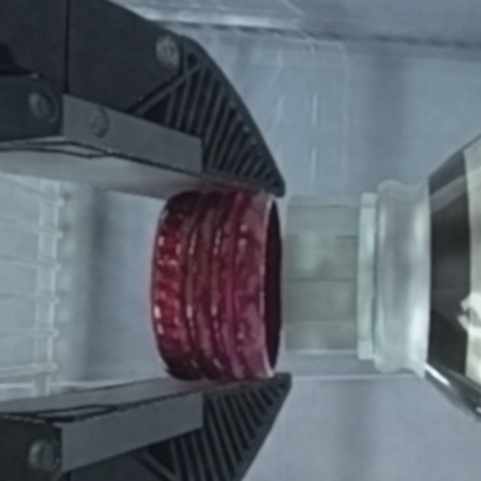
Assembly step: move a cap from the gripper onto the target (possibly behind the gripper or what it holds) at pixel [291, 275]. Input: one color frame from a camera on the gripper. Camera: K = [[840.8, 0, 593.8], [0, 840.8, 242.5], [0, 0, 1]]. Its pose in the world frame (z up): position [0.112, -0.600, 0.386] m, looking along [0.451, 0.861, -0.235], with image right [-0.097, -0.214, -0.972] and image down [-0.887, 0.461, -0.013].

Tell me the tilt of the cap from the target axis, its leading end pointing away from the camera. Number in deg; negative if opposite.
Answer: 1
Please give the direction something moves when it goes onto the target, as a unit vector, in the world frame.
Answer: [0.00, 0.00, -1.00]
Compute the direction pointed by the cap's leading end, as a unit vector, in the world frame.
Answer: [0.02, 0.02, -1.00]
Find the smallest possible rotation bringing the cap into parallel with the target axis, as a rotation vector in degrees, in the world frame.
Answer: [-1, 1, 0]
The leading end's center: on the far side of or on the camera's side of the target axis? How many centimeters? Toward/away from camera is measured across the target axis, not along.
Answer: Can't tell exactly from this view: probably between 0.5 cm to the camera's side and 0.8 cm to the far side. I'd look again from closer, or from another side.
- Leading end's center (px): (275, 284)
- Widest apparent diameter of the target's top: 159 px
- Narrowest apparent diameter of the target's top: 18 px
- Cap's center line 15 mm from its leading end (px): (195, 285)
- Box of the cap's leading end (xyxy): [264, 191, 284, 379]
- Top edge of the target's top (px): (292, 196)
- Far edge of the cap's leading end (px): (284, 284)
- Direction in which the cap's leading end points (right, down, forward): [0.97, 0.00, 0.26]
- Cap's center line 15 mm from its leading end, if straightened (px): (195, 284)
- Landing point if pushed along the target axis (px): (289, 284)
